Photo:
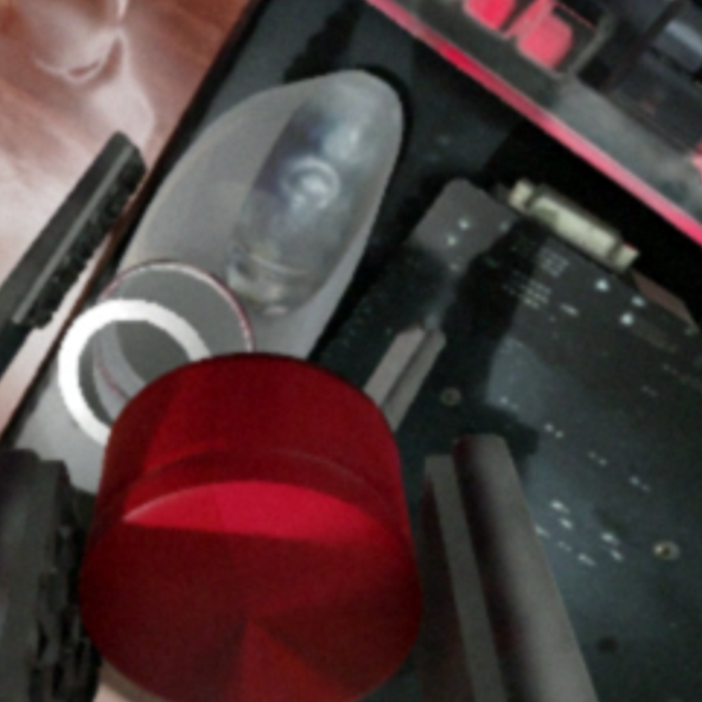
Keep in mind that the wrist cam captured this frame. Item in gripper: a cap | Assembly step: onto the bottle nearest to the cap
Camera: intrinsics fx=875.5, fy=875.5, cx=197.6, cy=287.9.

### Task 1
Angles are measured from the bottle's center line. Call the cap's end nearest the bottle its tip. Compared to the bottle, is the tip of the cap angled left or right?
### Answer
Left.
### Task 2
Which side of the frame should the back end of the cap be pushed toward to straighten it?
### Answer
Left
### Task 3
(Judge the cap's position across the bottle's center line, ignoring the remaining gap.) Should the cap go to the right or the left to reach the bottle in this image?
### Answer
The left
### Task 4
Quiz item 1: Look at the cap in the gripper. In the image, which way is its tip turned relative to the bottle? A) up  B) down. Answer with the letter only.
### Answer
A
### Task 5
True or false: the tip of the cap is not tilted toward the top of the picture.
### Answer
False
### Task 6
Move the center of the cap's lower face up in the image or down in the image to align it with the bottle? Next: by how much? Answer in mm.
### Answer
Down, 5 mm
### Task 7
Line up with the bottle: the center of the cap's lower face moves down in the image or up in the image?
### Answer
Down
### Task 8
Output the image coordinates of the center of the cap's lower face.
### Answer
[252, 476]
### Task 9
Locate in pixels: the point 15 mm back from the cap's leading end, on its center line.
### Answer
[250, 591]
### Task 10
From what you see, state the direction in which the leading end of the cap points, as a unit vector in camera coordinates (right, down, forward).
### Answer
[0.06, -0.49, 0.87]
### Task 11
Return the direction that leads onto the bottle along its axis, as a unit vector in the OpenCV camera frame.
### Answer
[0.27, -0.25, 0.93]
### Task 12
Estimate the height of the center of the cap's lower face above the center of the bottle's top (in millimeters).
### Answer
35 mm
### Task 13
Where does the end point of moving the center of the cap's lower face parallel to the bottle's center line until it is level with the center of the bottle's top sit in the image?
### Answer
[305, 363]
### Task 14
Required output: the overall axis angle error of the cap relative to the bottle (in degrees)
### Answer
18°
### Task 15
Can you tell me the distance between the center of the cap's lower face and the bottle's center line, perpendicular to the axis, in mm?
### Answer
26 mm
